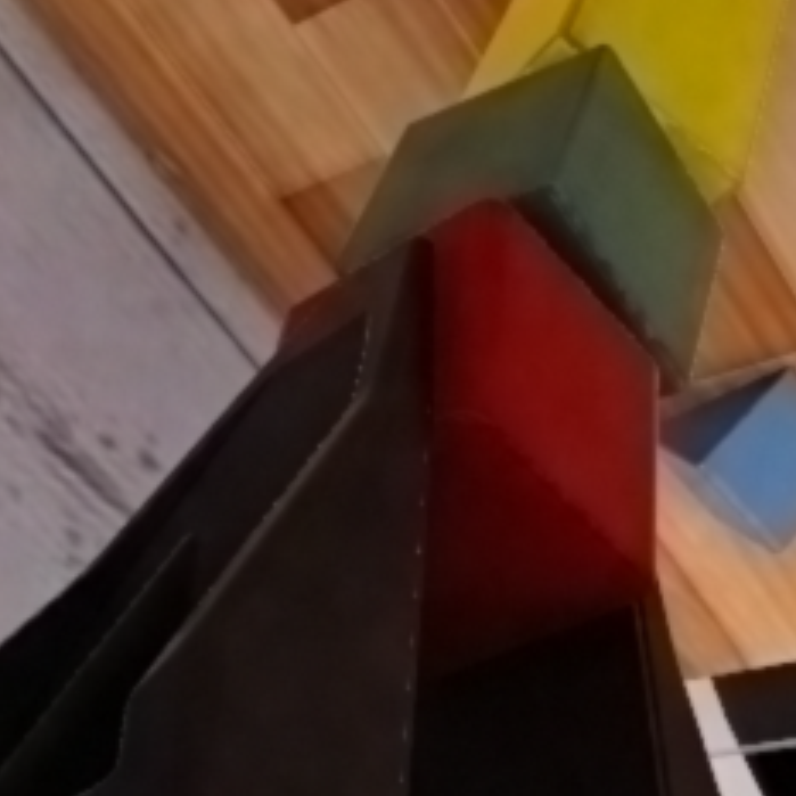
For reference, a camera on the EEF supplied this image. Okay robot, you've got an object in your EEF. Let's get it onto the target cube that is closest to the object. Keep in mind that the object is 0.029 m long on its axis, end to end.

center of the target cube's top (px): [508, 331]
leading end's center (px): [471, 341]
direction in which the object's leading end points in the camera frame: [0.10, -0.72, 0.69]
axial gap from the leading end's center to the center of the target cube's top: 0.005 m
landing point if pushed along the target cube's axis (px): [483, 311]
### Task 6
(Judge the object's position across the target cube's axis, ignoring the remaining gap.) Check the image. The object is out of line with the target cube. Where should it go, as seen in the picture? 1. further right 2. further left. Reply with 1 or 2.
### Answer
1
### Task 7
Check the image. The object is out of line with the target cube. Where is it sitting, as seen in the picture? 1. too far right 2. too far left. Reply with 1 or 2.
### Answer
2
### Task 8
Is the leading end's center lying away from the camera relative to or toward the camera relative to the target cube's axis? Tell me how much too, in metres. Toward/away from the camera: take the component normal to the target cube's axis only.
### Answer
0.001 m toward
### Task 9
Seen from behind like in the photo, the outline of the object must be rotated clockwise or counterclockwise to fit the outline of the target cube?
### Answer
clockwise
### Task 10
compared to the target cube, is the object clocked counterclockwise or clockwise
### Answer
counterclockwise
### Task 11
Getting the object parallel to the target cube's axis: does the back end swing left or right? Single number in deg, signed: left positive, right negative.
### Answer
10
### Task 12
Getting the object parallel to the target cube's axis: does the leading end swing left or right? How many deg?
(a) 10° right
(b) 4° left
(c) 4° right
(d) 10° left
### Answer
a
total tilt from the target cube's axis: 10°
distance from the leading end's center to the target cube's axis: 0.004 m
